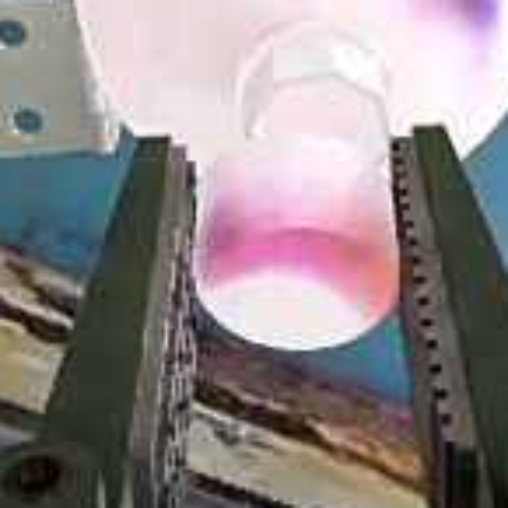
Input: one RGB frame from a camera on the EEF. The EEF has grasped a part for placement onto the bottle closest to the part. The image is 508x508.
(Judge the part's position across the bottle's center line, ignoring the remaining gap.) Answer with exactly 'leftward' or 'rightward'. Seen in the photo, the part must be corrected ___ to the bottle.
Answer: rightward

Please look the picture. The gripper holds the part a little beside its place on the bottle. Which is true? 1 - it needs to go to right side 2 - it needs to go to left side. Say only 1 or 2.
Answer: 1

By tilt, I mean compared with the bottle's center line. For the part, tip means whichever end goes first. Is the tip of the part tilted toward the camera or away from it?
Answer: toward

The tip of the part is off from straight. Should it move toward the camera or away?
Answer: away

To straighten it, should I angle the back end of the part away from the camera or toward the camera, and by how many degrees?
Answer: Toward the camera, 14 degrees

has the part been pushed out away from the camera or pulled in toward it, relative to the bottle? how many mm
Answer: pushed out away from the camera, 3.0 mm

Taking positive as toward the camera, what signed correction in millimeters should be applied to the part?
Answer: +3.0 mm

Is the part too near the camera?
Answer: No
